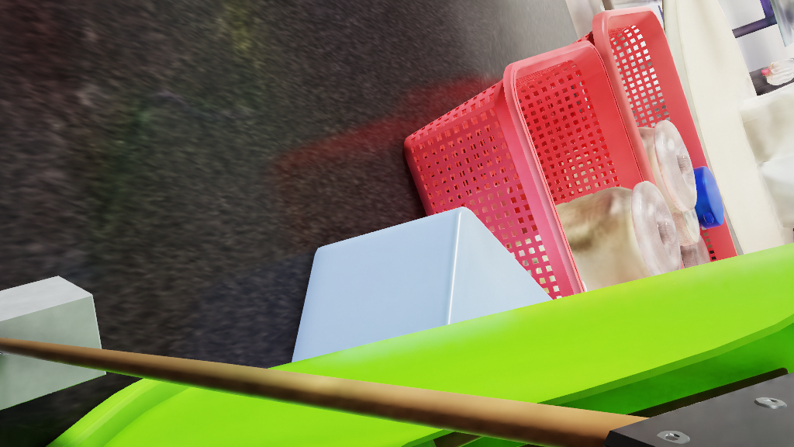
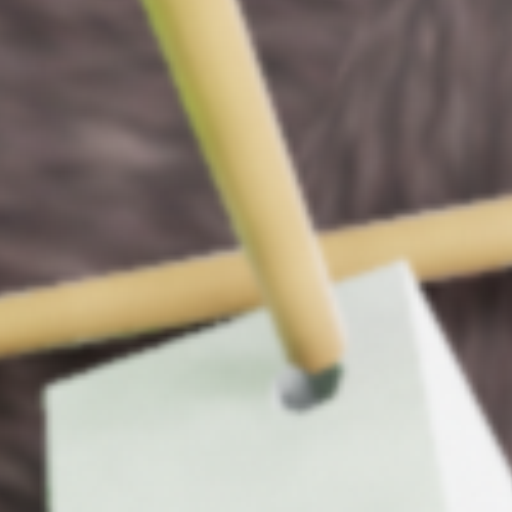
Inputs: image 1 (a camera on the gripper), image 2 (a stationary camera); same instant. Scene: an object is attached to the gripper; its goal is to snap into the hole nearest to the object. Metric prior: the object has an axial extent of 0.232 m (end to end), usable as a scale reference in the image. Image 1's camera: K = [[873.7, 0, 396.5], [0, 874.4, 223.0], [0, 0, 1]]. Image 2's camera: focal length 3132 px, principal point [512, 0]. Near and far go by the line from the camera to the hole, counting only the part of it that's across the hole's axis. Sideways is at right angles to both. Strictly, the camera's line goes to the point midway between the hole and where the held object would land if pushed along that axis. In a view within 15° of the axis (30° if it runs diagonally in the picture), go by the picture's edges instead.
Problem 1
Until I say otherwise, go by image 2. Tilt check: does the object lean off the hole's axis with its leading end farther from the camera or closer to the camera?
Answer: farther
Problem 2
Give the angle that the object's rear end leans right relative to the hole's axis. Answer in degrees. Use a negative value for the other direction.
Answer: 5
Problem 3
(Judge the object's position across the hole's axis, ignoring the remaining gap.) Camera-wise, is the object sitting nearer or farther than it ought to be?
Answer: farther
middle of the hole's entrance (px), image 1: [5, 346]
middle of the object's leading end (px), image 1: [2, 344]
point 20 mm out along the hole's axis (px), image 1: [27, 364]
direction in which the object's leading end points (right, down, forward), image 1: [-0.77, 0.02, 0.64]
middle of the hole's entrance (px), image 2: [306, 382]
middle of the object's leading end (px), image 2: [316, 346]
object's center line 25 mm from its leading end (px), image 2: [234, 125]
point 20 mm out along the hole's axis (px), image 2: [198, 181]
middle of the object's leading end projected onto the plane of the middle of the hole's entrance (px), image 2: [324, 362]
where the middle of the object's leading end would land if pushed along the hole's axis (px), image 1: [0, 343]
